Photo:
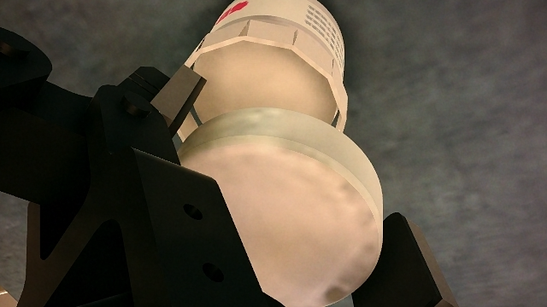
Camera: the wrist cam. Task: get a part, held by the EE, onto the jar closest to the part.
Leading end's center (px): [274, 199]
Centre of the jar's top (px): [256, 120]
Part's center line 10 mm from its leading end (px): [266, 226]
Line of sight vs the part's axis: 41°
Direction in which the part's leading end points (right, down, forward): [0.17, -0.56, 0.81]
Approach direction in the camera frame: [0.14, -0.59, 0.80]
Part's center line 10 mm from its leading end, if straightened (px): [267, 227]
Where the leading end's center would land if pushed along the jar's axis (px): [287, 137]
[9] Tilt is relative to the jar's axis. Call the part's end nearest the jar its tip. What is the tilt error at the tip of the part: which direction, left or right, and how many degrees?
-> Right, 2°
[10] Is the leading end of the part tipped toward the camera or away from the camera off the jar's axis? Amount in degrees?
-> Away, 1°
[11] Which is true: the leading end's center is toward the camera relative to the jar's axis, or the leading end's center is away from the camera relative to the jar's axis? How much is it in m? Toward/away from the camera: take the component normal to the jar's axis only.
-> Away, 0.0029 m
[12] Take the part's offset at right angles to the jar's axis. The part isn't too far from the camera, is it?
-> Yes, it is.
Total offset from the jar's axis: 0.0103 m
